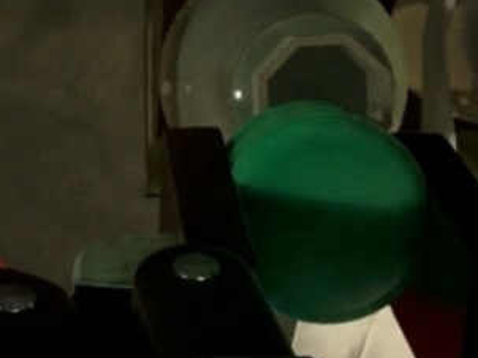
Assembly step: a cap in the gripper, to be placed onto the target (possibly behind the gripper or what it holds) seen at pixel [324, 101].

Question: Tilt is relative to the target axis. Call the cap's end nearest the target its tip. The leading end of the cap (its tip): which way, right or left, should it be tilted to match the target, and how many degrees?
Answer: Right, 3.5°
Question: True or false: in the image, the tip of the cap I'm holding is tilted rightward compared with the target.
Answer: False
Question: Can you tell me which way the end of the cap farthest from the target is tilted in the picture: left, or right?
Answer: Right
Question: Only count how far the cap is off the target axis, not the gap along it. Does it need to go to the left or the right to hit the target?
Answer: right
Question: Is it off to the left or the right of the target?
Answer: left
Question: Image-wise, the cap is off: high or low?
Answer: Low
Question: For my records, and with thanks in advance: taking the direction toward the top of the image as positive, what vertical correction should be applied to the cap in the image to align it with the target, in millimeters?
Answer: +11 mm
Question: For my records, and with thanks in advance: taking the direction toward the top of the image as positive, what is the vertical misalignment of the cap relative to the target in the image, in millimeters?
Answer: -11 mm
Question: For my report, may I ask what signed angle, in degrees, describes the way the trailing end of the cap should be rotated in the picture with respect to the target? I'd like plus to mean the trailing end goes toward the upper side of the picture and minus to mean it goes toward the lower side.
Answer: +2.6°
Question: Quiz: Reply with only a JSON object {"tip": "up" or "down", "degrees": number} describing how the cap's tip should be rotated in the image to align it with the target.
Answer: {"tip": "down", "degrees": 2.6}
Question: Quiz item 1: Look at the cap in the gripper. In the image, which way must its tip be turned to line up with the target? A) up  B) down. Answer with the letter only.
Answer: B
